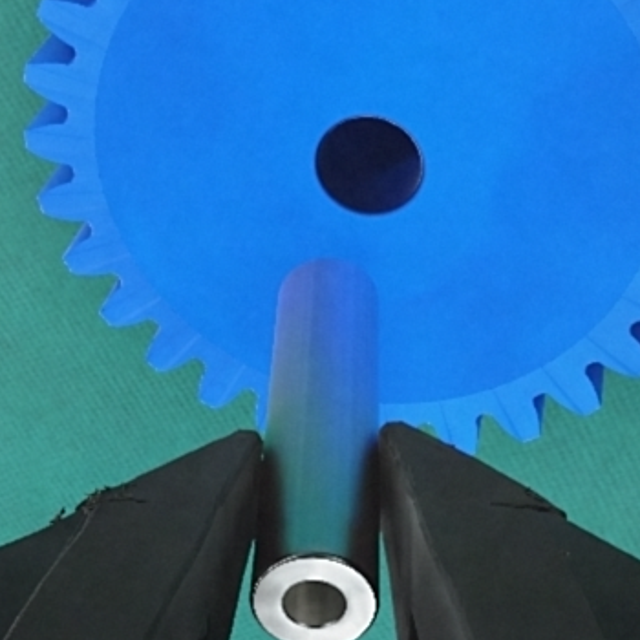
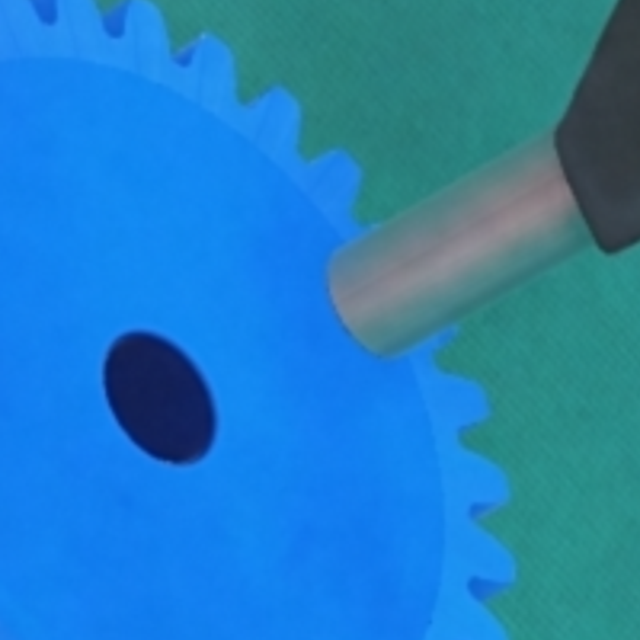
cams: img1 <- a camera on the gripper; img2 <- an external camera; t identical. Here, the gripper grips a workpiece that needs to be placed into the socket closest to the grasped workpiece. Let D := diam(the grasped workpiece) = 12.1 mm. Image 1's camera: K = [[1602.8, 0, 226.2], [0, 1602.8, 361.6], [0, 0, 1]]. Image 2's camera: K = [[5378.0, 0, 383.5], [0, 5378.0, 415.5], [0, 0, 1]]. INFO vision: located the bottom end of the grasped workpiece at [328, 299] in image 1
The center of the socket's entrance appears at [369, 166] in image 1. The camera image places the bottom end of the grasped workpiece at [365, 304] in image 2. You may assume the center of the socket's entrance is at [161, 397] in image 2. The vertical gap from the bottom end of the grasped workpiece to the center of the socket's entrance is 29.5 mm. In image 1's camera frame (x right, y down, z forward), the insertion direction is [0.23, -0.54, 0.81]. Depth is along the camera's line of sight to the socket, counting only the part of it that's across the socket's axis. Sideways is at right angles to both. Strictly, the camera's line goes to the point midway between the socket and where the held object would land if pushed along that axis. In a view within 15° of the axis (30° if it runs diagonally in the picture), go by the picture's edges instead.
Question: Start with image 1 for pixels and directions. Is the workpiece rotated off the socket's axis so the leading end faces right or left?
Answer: Left
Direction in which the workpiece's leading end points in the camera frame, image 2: [-0.75, 0.42, 0.51]
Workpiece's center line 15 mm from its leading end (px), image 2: [482, 238]
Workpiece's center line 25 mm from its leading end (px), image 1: [322, 423]
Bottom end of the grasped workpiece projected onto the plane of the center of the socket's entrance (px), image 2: [173, 425]
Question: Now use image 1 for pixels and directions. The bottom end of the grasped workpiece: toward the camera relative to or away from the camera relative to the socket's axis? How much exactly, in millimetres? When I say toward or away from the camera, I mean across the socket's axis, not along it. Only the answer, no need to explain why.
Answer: 3.1 mm away
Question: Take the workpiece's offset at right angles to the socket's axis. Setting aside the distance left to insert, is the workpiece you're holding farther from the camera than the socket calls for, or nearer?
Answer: Farther
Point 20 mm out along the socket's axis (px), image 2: [289, 315]
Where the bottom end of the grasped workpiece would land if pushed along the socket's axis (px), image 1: [367, 187]
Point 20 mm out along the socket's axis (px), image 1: [343, 238]
